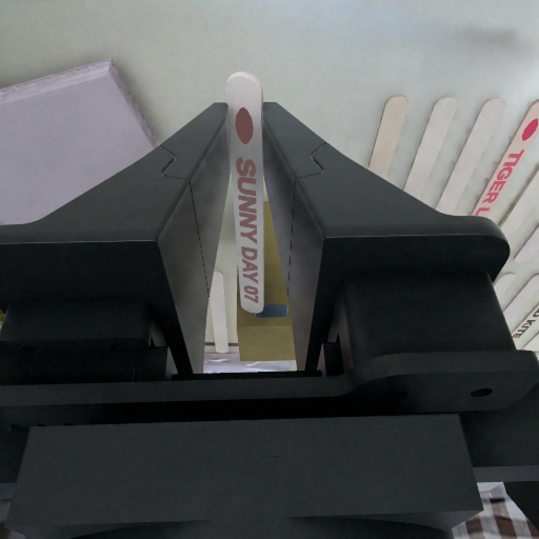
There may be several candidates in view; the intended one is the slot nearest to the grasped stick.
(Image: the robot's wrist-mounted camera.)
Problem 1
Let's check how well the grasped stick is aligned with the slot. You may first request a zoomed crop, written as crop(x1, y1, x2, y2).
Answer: crop(200, 240, 320, 360)
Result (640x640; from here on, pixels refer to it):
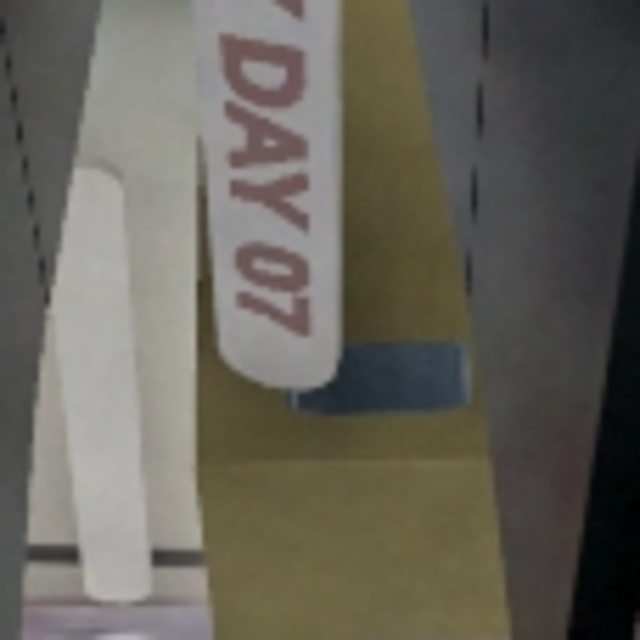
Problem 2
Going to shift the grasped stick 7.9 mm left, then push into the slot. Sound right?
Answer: Not yet. That move goes the wrong way. Roll the grasped stick 14° counterclockwise, as seen from its rear end. Move the grasped stick 7.9 mm right. Then guide it straight in.
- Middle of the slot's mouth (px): (377, 378)
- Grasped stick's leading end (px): (280, 378)
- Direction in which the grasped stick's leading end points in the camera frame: [-0.01, 0.59, 0.81]
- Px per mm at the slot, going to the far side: 10.5
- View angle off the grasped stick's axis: 31°
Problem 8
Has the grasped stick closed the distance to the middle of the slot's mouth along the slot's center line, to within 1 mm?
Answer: Yes
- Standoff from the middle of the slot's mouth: 0.4 mm
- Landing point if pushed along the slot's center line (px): (280, 380)
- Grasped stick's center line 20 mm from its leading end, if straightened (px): (272, 243)
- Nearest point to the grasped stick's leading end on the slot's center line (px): (377, 375)
